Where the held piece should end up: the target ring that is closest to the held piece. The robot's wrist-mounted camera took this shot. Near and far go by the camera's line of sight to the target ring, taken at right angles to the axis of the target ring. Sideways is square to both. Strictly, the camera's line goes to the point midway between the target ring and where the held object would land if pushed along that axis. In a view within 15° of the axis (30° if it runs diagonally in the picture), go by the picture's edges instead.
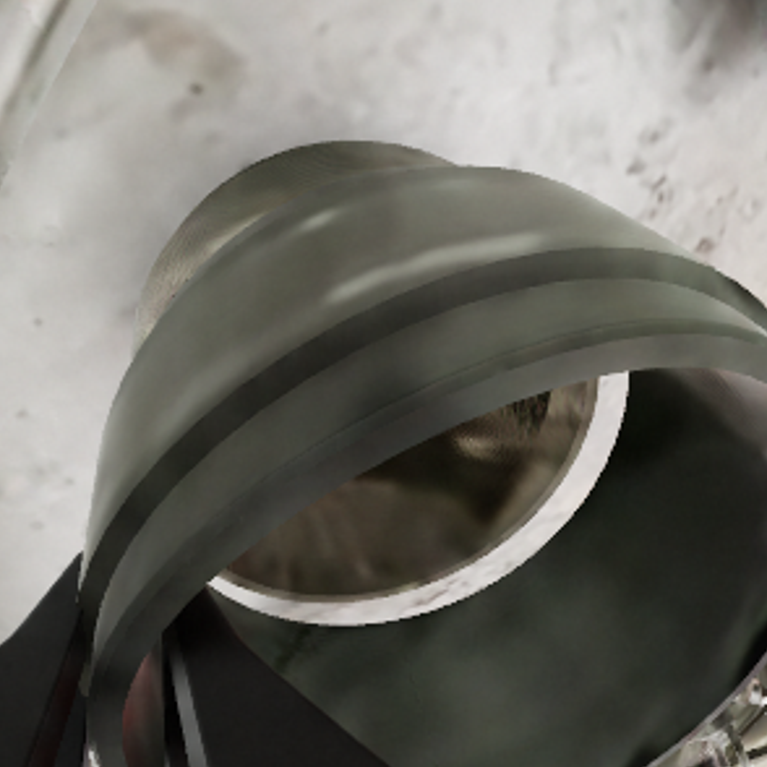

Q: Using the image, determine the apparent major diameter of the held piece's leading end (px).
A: 551 px
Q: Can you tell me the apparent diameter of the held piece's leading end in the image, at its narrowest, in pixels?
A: 441 px
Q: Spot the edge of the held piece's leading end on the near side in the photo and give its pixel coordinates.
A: [292, 199]
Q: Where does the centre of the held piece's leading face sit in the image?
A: [405, 449]
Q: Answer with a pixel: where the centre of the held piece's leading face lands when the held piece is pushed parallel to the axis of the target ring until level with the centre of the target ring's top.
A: [387, 409]
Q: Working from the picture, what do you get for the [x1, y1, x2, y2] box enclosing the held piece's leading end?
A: [118, 163, 644, 635]
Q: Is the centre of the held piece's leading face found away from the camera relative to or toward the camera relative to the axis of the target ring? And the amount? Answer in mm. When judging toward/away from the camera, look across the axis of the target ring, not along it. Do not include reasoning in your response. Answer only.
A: Toward, 11 mm
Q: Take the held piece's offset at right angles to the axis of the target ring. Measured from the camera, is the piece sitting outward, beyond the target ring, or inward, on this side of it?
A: Inward
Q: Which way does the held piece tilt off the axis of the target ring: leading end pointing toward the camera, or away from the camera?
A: Away
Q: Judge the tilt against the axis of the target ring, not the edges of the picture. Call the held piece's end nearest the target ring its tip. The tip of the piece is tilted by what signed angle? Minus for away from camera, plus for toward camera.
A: -4°
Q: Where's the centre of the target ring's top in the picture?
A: [387, 449]
